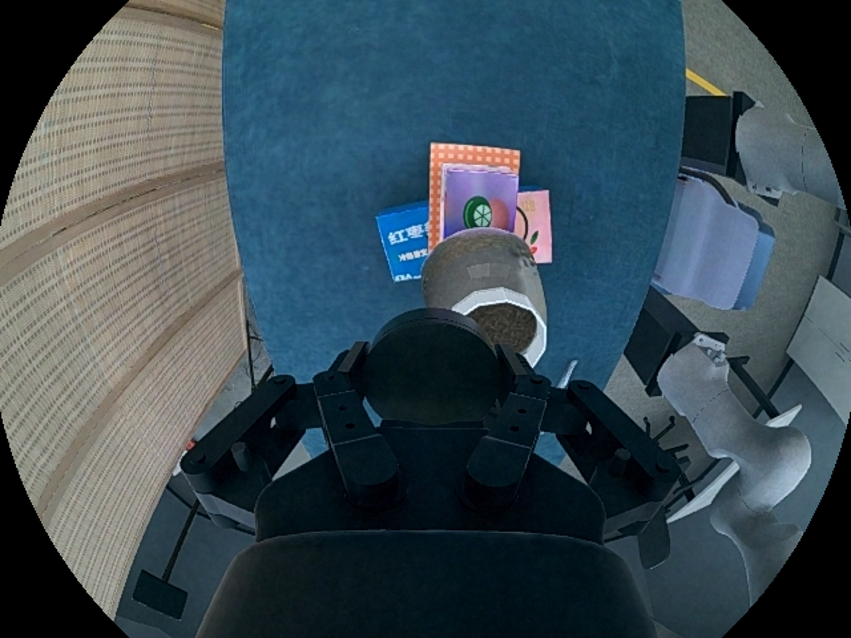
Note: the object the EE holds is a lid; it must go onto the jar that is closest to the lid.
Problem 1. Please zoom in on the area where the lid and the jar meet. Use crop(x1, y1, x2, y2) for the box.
crop(260, 230, 620, 590)
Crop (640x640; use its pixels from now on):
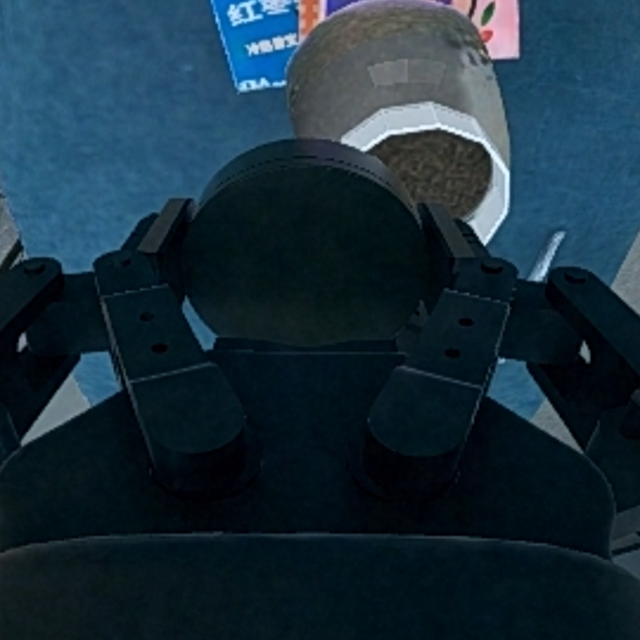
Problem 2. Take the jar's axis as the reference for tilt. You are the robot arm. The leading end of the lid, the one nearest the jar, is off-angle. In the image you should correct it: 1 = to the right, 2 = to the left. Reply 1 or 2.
1
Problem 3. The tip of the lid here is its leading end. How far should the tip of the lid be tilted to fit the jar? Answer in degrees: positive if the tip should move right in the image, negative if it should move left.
+2°
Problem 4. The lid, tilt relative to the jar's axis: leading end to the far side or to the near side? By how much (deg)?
8 deg to the far side
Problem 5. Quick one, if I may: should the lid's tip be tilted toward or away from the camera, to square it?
Toward
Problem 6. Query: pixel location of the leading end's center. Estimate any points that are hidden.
(305, 244)
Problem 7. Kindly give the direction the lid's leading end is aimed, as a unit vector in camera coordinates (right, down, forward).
[0.03, -0.40, 0.92]
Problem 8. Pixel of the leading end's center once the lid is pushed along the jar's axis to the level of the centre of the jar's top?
(306, 212)
